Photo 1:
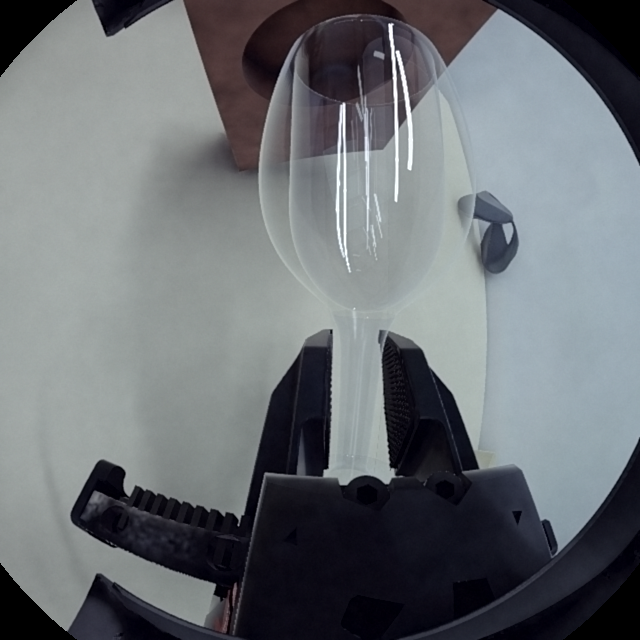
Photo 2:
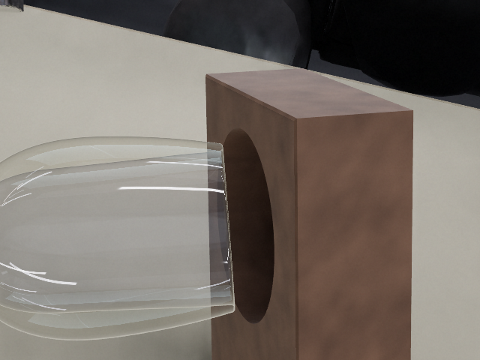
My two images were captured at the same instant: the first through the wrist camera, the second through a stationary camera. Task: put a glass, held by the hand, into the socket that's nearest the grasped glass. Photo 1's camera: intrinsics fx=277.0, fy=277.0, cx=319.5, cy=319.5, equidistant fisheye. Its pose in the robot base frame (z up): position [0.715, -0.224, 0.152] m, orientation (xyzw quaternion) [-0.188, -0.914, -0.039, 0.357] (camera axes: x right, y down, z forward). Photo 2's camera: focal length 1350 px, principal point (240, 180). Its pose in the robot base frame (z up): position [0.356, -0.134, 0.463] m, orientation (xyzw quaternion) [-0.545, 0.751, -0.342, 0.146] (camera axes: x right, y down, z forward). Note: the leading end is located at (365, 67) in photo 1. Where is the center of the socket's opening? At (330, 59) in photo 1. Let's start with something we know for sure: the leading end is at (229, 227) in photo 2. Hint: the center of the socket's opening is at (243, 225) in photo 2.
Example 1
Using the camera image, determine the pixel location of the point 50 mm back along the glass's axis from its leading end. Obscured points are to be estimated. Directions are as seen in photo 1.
(367, 175)
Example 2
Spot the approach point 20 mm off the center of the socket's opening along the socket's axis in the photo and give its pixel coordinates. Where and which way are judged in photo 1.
(344, 92)
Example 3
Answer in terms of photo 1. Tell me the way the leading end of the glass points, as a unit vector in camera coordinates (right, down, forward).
[0.04, -0.99, -0.15]
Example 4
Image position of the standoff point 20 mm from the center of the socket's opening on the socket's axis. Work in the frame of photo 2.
(189, 230)
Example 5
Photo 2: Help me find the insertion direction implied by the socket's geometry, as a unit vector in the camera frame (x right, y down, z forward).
[0.96, -0.08, 0.28]
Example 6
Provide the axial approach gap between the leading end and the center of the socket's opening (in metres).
0.0085 m
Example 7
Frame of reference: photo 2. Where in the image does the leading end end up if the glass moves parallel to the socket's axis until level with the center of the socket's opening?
(252, 225)
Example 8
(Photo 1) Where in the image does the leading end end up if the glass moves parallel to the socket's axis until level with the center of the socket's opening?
(358, 54)
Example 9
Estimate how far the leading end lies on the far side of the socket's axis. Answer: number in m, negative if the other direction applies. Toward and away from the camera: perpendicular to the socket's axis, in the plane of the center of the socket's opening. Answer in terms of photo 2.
-0.0114
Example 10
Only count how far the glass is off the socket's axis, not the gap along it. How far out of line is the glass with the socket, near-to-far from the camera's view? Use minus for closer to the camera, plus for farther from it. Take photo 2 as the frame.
-11.4 mm
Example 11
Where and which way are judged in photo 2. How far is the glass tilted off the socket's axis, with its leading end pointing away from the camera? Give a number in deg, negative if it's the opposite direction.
-15.2
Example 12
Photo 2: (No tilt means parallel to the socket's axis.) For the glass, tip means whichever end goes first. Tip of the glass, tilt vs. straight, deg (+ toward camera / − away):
15.2°
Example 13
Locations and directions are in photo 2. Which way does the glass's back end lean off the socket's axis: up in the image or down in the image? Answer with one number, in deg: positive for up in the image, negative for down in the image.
+0.7
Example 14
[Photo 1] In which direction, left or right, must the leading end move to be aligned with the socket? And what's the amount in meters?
left, 0.0111 m
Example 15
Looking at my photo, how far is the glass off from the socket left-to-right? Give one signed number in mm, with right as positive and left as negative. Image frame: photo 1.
+11.1 mm
